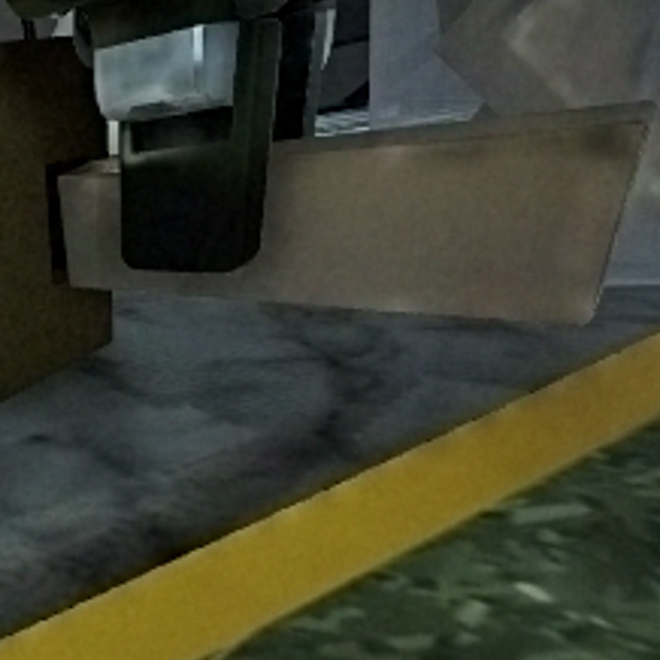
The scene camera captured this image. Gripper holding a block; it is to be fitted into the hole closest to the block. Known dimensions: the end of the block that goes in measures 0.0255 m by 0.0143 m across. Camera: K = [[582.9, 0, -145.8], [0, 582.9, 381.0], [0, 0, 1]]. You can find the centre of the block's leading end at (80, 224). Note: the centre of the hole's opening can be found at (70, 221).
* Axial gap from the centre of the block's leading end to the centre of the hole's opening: 1.5 mm
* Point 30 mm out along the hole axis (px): (212, 216)
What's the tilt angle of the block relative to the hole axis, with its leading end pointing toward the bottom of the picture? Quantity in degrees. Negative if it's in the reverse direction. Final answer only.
0
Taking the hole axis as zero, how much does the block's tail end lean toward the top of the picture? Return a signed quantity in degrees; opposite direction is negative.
0
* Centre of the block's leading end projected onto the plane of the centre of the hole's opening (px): (74, 225)
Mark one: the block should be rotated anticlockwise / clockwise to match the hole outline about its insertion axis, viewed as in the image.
clockwise
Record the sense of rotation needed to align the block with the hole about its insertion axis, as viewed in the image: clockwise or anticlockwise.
clockwise
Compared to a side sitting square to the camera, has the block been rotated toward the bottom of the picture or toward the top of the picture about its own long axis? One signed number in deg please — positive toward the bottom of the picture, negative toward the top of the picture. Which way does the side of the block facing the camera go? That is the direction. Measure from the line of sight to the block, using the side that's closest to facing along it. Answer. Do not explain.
18
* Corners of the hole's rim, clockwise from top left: (44, 165), (88, 153), (93, 271), (52, 288)
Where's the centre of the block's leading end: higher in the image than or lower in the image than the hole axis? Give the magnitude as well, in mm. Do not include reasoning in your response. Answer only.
0.8 mm lower
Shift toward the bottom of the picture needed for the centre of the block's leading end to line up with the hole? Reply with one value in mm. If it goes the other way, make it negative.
-0.8
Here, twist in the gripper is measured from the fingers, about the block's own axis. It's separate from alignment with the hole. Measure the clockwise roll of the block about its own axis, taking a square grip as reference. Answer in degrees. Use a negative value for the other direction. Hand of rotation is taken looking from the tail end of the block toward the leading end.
-6
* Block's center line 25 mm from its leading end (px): (197, 222)
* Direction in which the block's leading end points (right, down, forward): [-0.60, -0.19, 0.77]
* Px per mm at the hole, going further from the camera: 2.7
